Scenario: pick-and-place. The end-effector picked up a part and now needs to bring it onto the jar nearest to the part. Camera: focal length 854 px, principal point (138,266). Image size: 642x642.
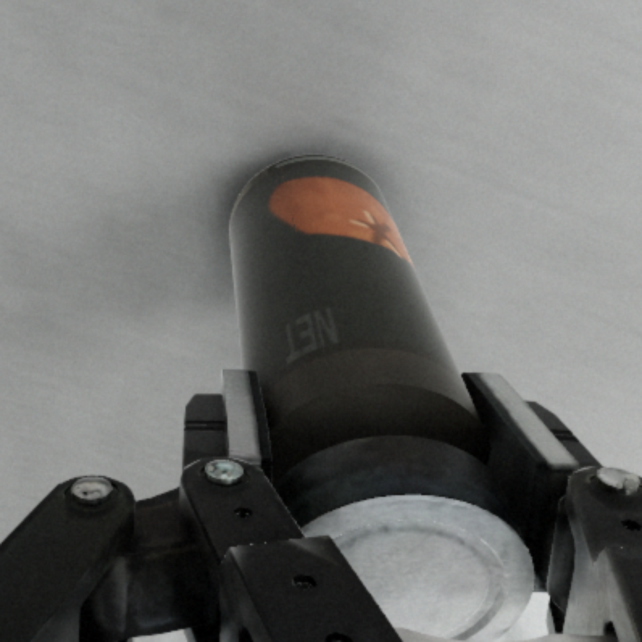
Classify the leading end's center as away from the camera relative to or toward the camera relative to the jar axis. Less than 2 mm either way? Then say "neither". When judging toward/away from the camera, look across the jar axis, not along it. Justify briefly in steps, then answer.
Leading end at (379,527), jar at (370,474)
Gap along the axis ≈ 8.4 mm
Pushed straight on, it lands at (370,489)
Its miss has a component of 14.1 px away from the camera
Scale that way ≈ 4.12 px/mm
Offset = 14.1 / 4.12 = 3.4 mm
So: away
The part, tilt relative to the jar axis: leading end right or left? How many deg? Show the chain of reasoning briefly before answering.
Leading end at (379,527)
10 mm back along its center line: (392,578)
If it were straight, that would be at (392,578)
The difference has a component of 0.5 px right
At about 6.61 px/mm, that's 0.5 / 6.61 = 0.1 mm
Its back end leans asin(0.1 / 10) = 1° that way, so its leading end points left
So: 1° left
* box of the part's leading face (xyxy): [256, 435, 506, 606]
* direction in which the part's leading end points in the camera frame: [0.04, -0.52, 0.85]
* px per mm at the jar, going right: 6.0
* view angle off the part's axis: 50°
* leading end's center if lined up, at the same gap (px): (379,512)
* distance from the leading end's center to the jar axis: 3.5 mm
